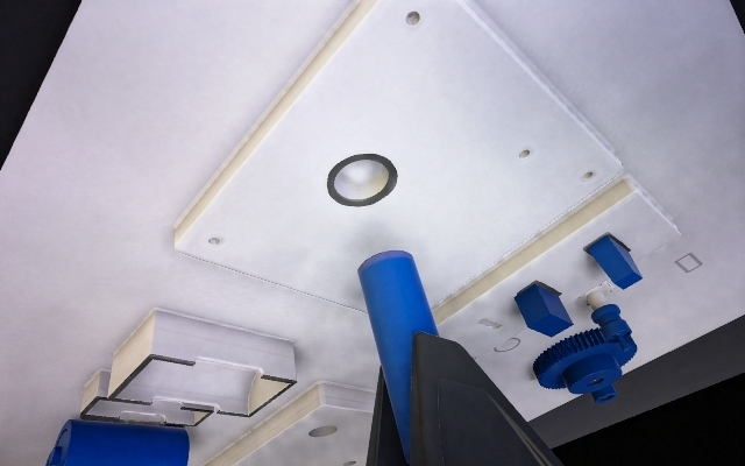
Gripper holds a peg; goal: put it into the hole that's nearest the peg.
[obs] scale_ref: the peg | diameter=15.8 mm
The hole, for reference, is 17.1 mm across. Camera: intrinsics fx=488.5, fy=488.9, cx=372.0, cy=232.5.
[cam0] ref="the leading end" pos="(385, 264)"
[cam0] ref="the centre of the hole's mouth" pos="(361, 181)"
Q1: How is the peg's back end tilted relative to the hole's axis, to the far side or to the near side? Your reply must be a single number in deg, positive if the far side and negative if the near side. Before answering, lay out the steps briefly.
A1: If it were straight, the peg would be seen about 54° from end-on
It's seen about 63° from end-on
Its back end leans 63 - 54 = 9° to the far side, so its leading end points to the near side
Answer: 9
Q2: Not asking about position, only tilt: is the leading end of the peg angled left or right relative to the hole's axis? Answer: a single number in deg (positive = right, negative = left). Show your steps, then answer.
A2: Leading end at (385, 264)
20 mm back along its center line: (405, 333)
If it were straight, that would be at (402, 328)
The difference has a component of 1.5 px right
At about 4.01 px/mm, that's 1.5 / 4.01 = 0.4 mm
Its back end leans asin(0.4 / 20) = 1° that way, so its leading end points left
Answer: -1
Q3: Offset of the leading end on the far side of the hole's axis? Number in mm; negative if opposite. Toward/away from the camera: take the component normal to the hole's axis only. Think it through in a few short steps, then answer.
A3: Leading end at (385, 264), hole at (361, 181)
Gap along the axis ≈ 29.7 mm
Pushed straight in, it lands at (364, 190)
Its miss has a component of 8.9 px to the far side
Scale that way ≈ 2.32 px/mm
Offset = 8.9 / 2.32 = 3.8 mm
Answer: 3.8
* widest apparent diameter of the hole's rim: 56 px
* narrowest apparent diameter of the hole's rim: 41 px
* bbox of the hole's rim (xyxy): [334, 160, 389, 201]
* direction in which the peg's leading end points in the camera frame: [-0.24, -0.83, 0.51]
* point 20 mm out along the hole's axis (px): (375, 229)
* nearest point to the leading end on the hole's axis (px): (382, 256)
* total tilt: 9°
